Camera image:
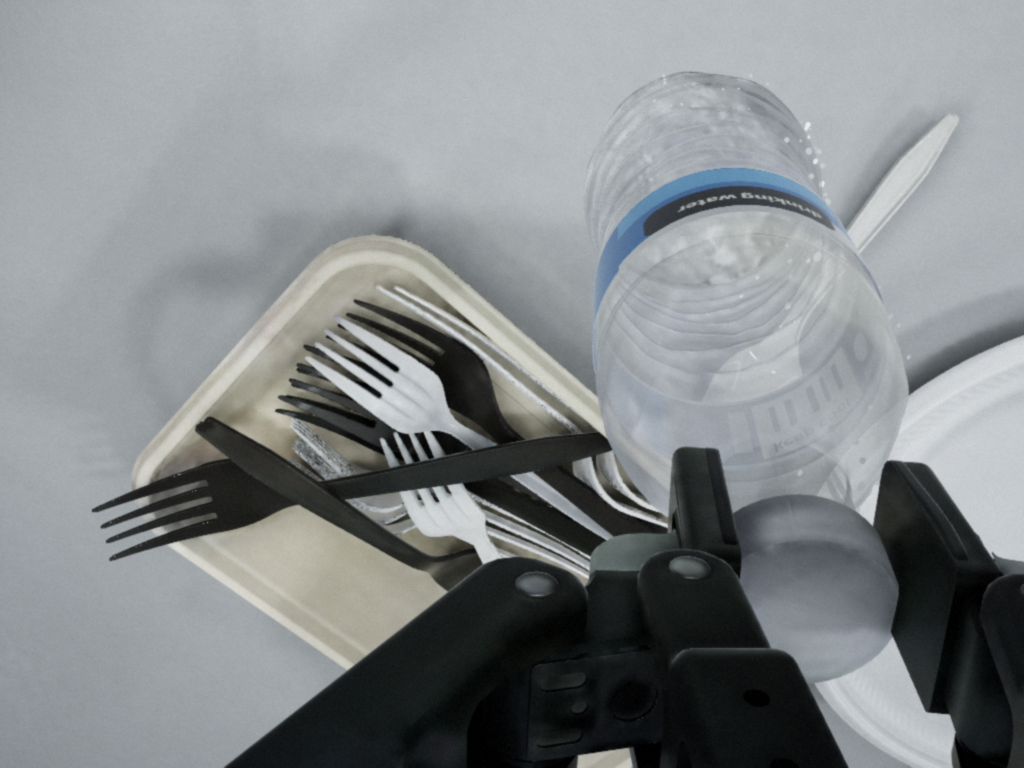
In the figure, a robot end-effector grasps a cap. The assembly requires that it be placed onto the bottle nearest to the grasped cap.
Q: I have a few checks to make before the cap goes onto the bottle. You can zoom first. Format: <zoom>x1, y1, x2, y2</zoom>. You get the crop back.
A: <zoom>600, 380, 890, 670</zoom>
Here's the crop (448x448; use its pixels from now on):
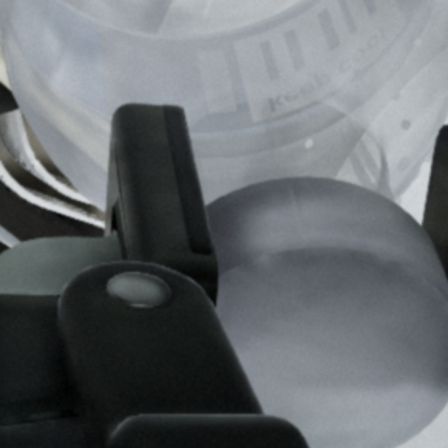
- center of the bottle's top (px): (282, 243)
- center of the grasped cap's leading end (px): (293, 287)
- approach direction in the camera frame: [0.08, -0.49, 0.87]
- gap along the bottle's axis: 1 mm
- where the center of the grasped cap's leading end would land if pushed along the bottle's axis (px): (291, 281)
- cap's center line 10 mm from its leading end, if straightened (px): (309, 351)
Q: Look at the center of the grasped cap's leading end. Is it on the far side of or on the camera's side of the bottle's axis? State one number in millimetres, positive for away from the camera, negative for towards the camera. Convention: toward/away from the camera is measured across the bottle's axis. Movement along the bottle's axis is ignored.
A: 5
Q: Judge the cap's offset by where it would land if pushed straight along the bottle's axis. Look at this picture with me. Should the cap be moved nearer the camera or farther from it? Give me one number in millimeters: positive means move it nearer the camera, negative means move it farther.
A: +5 mm
